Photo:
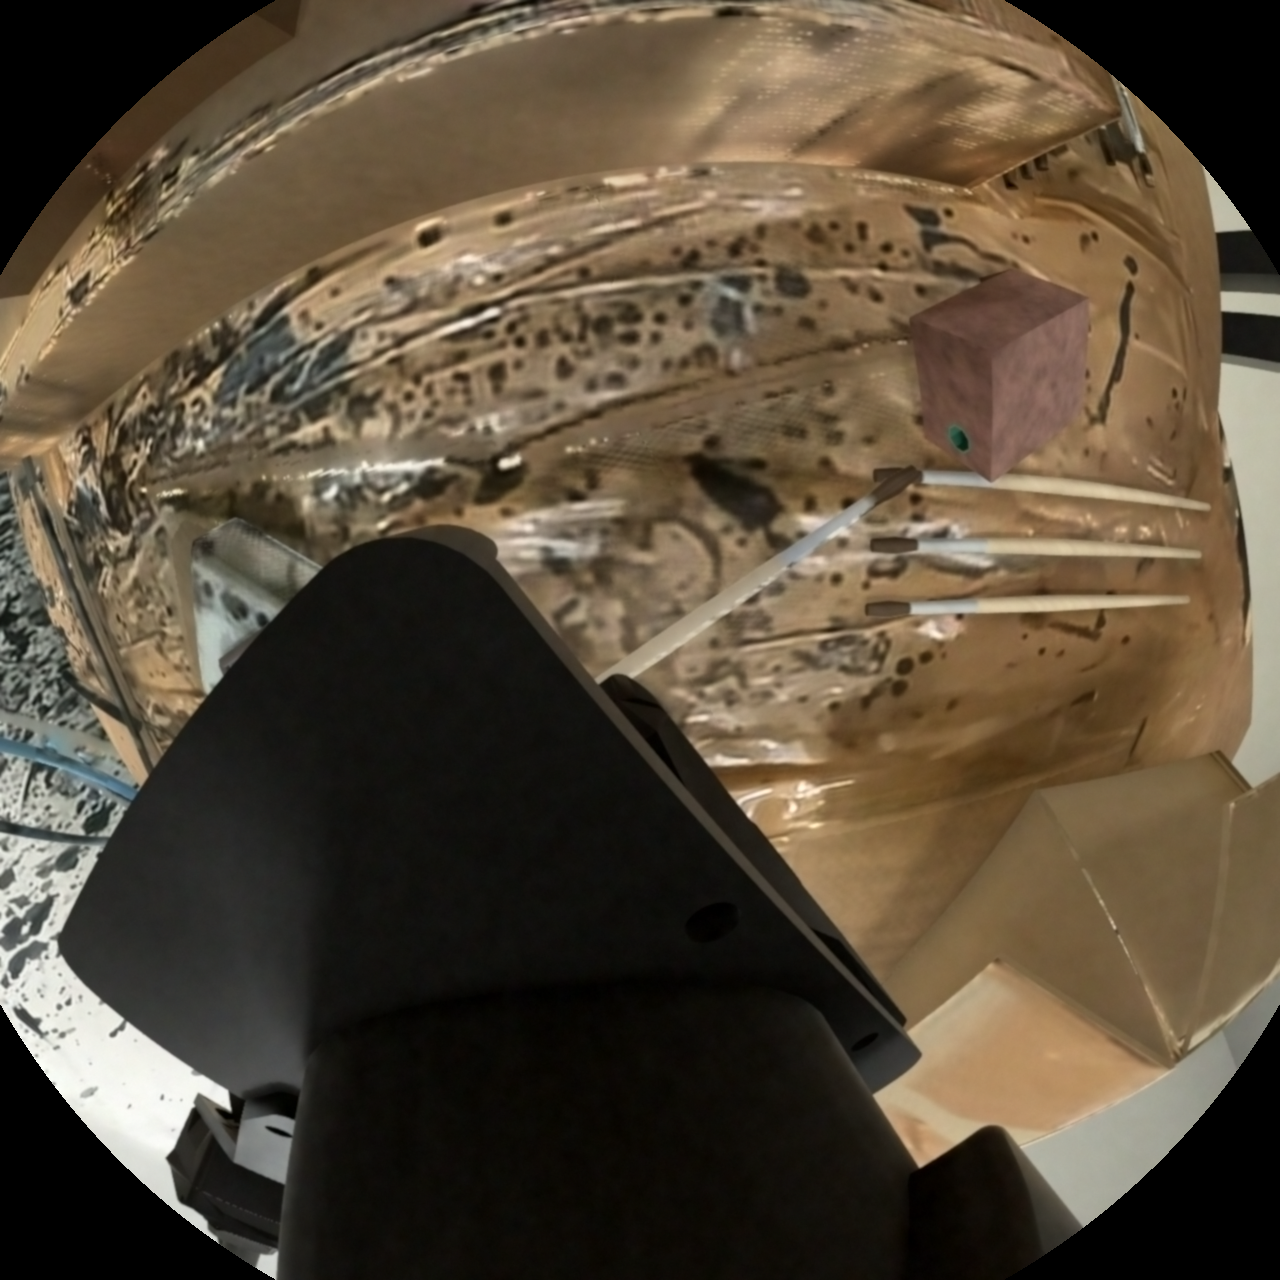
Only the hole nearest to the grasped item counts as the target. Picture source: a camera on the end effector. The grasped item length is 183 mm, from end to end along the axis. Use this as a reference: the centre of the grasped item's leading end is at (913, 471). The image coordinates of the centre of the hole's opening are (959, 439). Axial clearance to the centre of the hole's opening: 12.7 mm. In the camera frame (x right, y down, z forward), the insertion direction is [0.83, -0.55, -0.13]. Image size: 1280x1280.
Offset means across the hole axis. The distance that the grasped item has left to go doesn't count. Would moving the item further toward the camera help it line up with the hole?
Yes

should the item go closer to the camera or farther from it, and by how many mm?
closer to the camera, 9 mm

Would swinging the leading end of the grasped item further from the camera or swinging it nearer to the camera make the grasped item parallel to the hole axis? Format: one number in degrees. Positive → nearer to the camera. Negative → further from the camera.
0.4

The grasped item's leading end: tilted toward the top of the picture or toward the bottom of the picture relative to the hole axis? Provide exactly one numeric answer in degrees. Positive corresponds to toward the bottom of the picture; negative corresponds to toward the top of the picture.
-0.9
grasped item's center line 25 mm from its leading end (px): (844, 519)
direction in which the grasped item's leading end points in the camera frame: [0.82, -0.56, -0.12]
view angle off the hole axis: 54.8°
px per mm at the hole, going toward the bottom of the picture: 3.9
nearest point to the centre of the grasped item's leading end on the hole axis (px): (926, 461)
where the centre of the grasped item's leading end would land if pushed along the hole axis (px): (945, 450)
